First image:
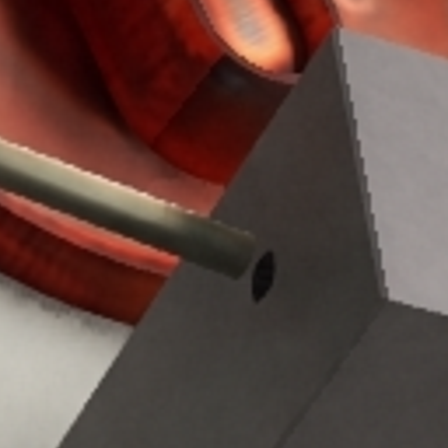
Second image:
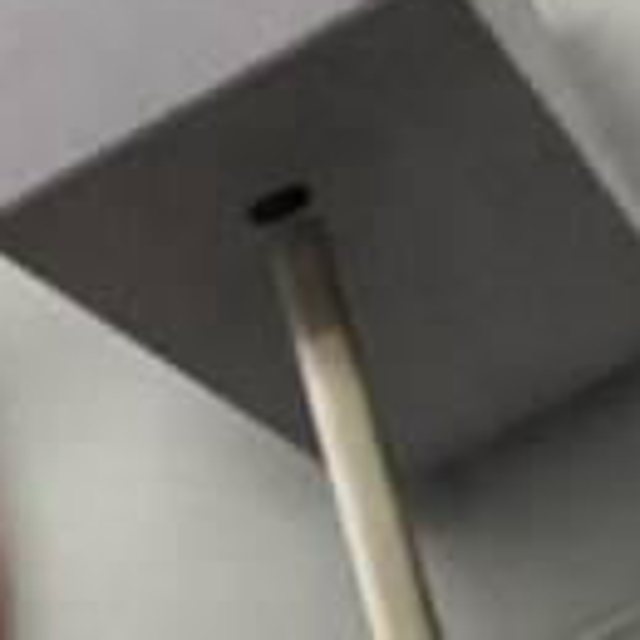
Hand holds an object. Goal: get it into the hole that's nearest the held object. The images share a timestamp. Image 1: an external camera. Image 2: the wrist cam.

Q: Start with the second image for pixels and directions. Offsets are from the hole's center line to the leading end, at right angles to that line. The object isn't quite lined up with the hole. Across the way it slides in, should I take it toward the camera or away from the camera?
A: away

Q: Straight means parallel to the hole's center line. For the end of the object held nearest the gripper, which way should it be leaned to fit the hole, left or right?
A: right
